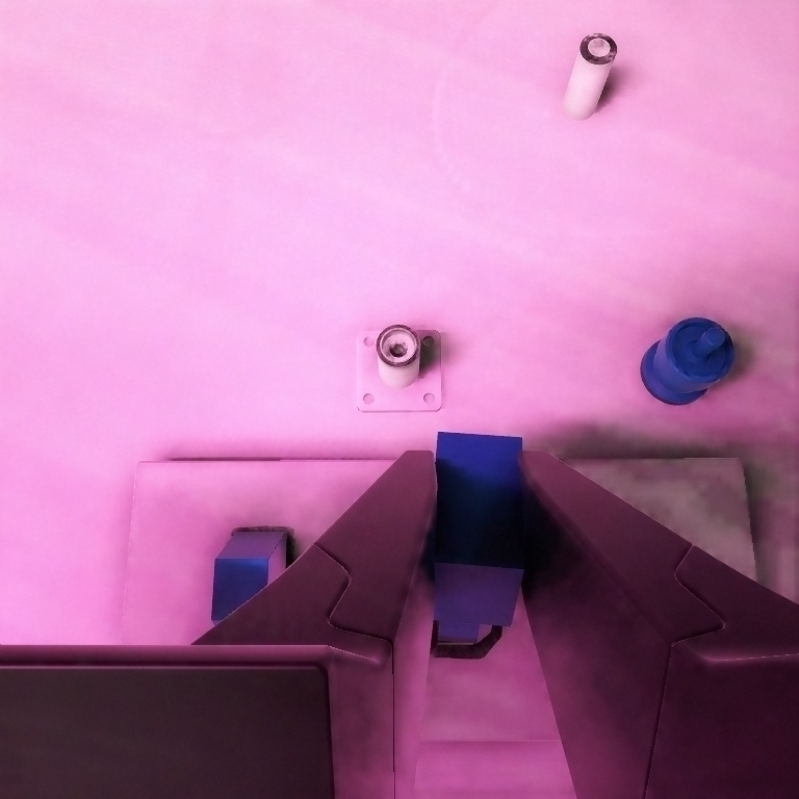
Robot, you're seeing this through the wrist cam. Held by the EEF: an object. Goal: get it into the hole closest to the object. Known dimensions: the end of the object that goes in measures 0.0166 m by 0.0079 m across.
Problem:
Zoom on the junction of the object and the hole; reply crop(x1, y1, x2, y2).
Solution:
crop(300, 380, 630, 710)
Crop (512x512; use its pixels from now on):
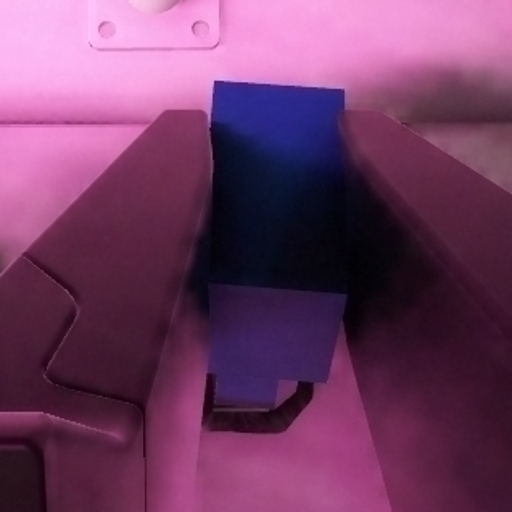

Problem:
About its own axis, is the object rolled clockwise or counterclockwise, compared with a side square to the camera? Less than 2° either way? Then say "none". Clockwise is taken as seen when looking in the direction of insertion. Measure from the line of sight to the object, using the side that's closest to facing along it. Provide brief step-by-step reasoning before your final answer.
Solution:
Across its leading end, its midline runs from [219, 327] to [296, 333]
Square to the camera, that would run from [219, 324] to [296, 336]
So it's rolled about 4° counterclockwise
Answer: Counterclockwise

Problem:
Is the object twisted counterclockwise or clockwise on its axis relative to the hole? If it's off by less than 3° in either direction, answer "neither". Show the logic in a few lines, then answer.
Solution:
Across its leading end, its midline runs from [219, 327] to [296, 333]
Matched to the hole, that would run from [219, 330] to [296, 330]
So it's rolled about 5° clockwise
Answer: Clockwise

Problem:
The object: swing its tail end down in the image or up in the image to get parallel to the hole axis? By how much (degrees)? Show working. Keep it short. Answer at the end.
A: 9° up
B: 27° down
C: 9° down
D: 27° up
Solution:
Leading end at [258, 330]
20 mm back along its center line: [270, 222]
If it were straight, that would be at [275, 325]
The difference has a component of 105.6 px up in the image
At about 11.63 px/mm, that's 105.6 / 11.63 = 9.1 mm
Its tail end leans asin(9.1 / 20) = 27° that way, so its leading end points down in the image
Answer: B

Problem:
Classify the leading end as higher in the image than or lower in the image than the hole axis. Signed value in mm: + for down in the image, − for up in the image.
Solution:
0.4

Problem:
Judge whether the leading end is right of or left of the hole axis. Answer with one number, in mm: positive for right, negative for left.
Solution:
-0.8

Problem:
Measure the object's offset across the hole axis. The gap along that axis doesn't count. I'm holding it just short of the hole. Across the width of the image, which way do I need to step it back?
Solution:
To the right.
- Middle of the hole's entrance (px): [252, 330]
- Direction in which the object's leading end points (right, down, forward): [0.01, 0.67, 0.74]

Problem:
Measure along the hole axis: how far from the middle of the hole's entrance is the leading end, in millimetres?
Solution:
Hard to tell from nearly end-on: about 6 to 22 mm. A look from the side would help.
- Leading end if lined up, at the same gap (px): [265, 326]
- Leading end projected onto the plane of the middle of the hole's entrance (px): [245, 333]
